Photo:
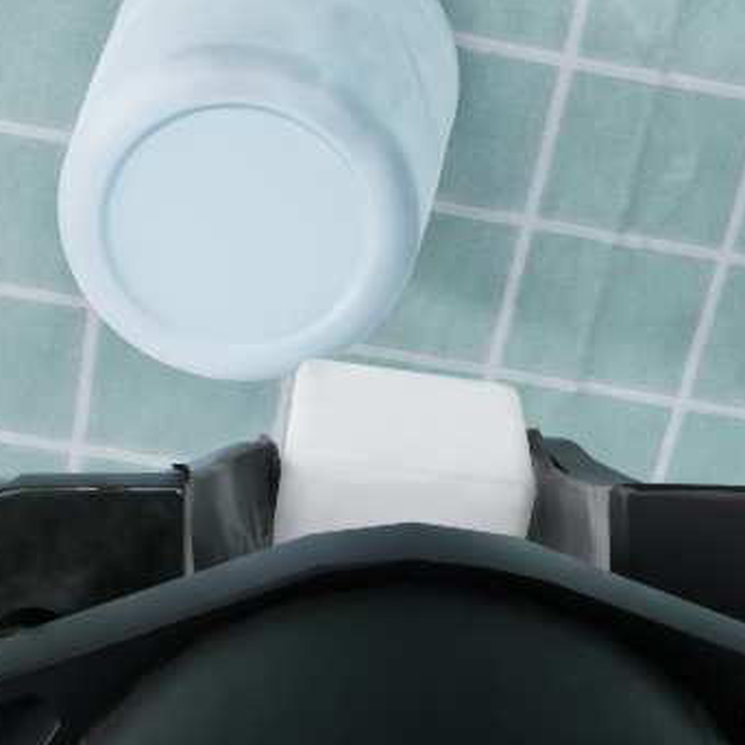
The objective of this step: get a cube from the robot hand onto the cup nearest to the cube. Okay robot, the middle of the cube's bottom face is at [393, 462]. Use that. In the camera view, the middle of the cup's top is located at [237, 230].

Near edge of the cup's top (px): [255, 64]
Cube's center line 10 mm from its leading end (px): [393, 502]
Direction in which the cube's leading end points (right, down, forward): [-0.03, -0.33, 0.94]
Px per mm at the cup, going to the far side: 5.9
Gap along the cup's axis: 15 mm
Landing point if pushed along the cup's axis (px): [394, 410]
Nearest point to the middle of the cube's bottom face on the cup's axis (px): [224, 271]

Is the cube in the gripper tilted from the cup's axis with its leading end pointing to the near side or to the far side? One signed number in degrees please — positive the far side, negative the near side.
-0.1

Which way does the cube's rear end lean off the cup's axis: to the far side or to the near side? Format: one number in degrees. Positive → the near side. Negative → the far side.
-0.1

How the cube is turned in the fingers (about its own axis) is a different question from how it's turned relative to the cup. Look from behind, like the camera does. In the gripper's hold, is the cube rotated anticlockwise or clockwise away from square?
It's rotated clockwise by 7.7 degrees.

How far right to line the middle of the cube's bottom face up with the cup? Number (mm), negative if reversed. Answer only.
-29

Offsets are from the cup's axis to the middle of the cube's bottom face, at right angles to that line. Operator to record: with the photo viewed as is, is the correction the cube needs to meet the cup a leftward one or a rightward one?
Leftward

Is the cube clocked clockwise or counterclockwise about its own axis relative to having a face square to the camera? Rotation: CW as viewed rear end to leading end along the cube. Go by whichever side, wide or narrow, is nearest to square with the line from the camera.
Clockwise

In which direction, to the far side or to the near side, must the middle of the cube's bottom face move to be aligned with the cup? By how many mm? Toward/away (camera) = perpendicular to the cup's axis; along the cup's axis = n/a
29 mm to the near side

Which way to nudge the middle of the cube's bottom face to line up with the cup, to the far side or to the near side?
Near side
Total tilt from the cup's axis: 0.2°
